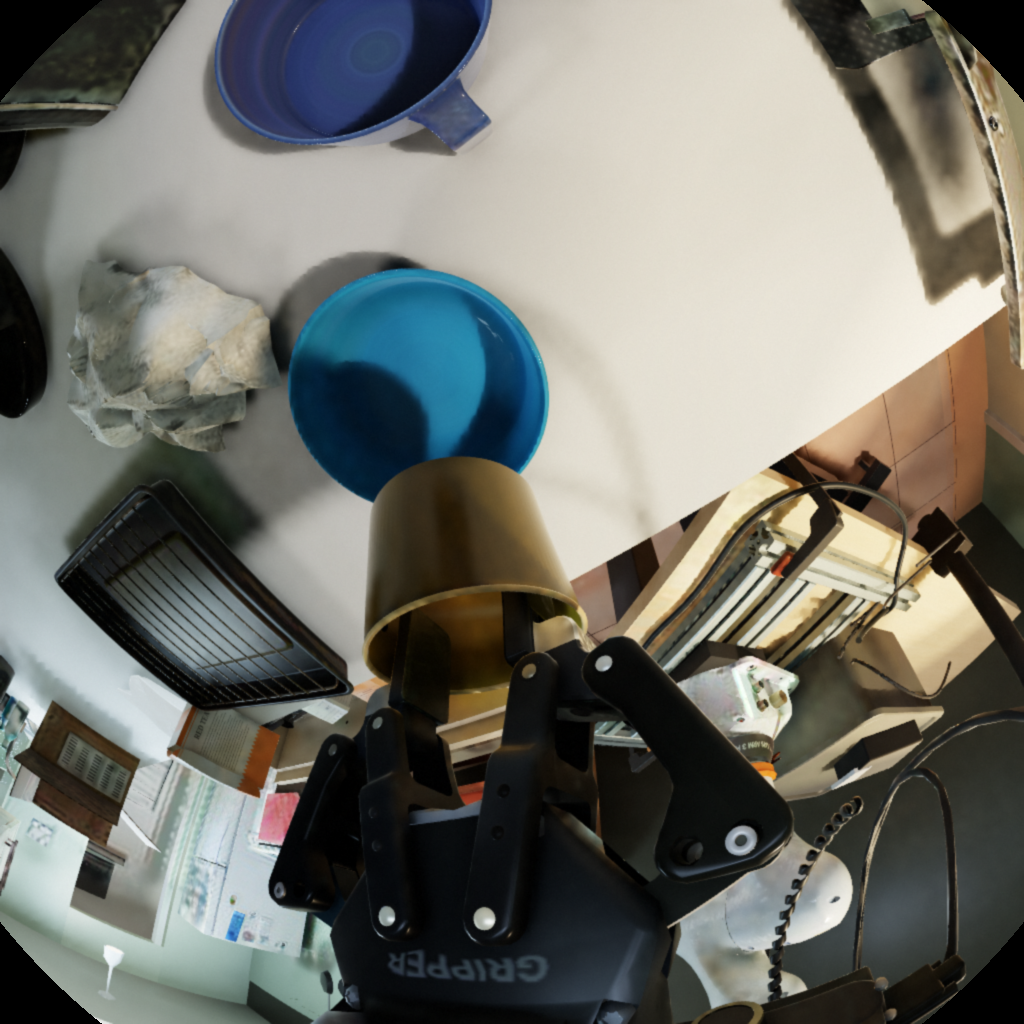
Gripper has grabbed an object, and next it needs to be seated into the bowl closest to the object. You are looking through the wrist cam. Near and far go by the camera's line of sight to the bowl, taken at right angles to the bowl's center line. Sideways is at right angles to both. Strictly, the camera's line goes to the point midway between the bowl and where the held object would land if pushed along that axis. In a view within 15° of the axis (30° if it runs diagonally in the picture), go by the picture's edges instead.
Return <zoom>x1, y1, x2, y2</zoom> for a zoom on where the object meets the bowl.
<zoom>120, 150, 750, 780</zoom>
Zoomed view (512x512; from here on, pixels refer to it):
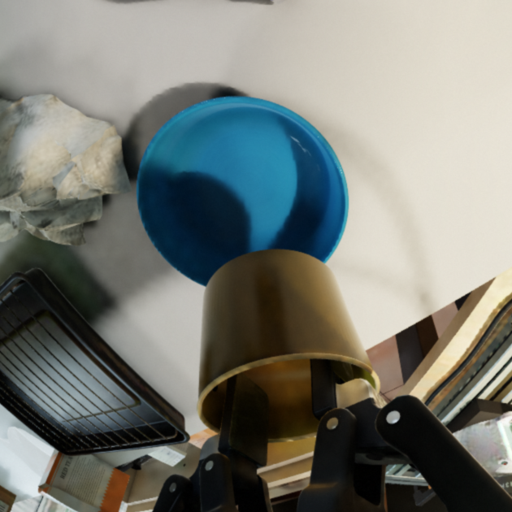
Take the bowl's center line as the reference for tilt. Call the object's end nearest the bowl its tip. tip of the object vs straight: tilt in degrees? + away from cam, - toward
-4°
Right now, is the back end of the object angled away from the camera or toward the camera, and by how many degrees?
Away from the camera, 4 degrees
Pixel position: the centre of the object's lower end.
[272, 301]
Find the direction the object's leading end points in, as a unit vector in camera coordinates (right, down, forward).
[-0.20, -0.72, 0.67]
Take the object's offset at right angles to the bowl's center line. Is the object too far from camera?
Yes
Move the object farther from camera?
No
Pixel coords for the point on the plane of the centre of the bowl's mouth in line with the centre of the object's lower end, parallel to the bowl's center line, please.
[280, 255]
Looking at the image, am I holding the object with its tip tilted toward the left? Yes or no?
Yes
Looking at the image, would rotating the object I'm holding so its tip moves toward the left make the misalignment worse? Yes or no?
Yes
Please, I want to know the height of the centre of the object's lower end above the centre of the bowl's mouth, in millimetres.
41.2 mm
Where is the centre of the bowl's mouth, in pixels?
[236, 207]
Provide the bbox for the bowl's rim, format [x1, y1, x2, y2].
[139, 101, 343, 292]
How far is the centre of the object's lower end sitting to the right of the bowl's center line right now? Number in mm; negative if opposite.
31.2
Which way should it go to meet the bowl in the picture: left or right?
Left
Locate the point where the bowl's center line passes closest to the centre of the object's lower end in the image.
[217, 246]
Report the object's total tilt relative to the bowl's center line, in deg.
15°
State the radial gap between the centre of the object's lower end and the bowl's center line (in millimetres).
37.1 mm
